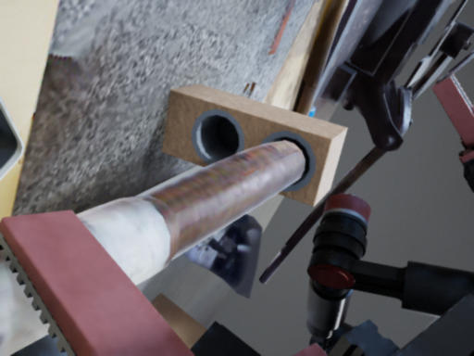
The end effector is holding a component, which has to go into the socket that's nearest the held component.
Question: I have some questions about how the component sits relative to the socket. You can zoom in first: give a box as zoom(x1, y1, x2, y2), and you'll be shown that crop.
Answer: zoom(200, 110, 350, 260)
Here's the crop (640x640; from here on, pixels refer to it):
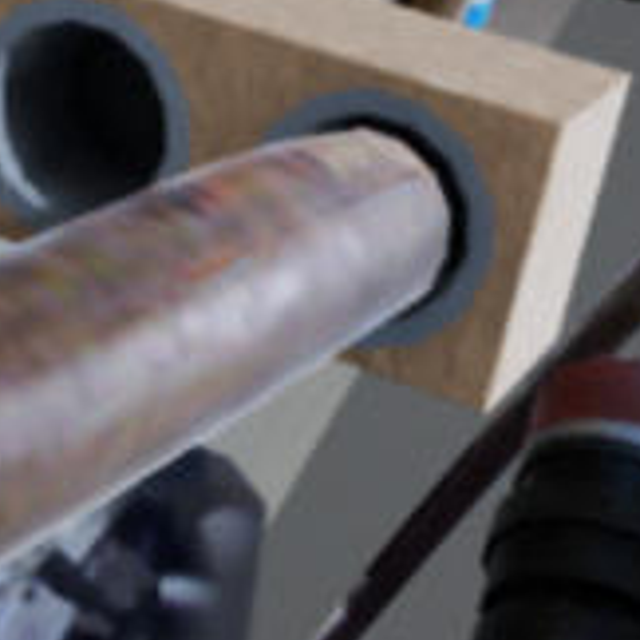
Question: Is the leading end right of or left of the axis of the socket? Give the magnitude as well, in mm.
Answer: right, 0.1 mm
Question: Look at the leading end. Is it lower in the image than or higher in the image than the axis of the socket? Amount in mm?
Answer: higher, 0.2 mm
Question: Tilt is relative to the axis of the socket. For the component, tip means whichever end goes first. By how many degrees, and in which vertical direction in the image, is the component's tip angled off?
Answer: 2.9° down
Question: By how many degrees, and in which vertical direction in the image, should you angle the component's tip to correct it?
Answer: 2.9° up
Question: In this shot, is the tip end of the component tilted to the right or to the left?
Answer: It's tilted to the right.
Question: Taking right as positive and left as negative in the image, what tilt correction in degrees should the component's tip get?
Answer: -2.2°
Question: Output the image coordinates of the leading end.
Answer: (360, 223)
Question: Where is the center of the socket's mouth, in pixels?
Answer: (365, 220)
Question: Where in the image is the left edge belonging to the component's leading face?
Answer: (273, 212)
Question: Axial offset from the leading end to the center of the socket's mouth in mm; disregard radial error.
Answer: 2.3 mm
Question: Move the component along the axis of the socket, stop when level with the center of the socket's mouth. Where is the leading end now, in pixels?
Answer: (366, 219)
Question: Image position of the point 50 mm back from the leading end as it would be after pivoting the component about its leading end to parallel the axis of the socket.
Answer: (212, 324)
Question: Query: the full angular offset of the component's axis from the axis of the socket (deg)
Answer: 3.6°
